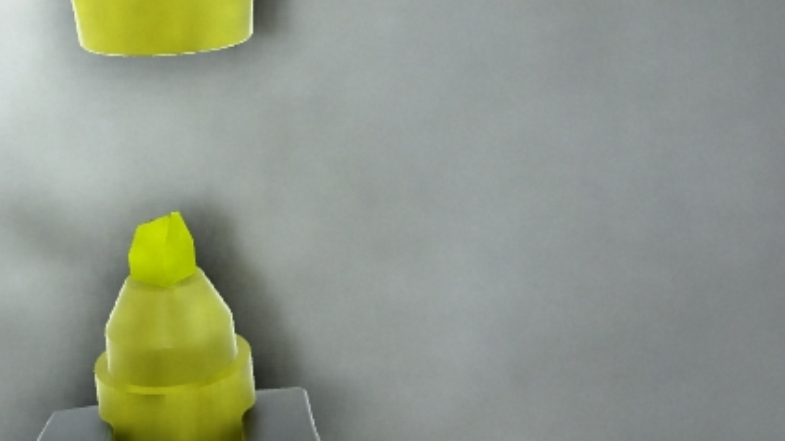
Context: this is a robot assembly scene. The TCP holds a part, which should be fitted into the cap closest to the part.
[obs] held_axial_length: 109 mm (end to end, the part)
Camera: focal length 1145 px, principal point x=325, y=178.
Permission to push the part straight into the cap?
Yes. It's lined up and straight, so push it straight in.
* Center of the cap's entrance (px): x=166, y=40
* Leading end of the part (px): x=160, y=210
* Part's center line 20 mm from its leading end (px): x=180, y=395
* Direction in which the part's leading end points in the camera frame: [-0.06, -0.96, -0.28]
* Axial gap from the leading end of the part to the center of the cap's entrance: 17 mm
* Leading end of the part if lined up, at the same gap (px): x=180, y=207
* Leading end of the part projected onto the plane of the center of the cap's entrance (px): x=146, y=41
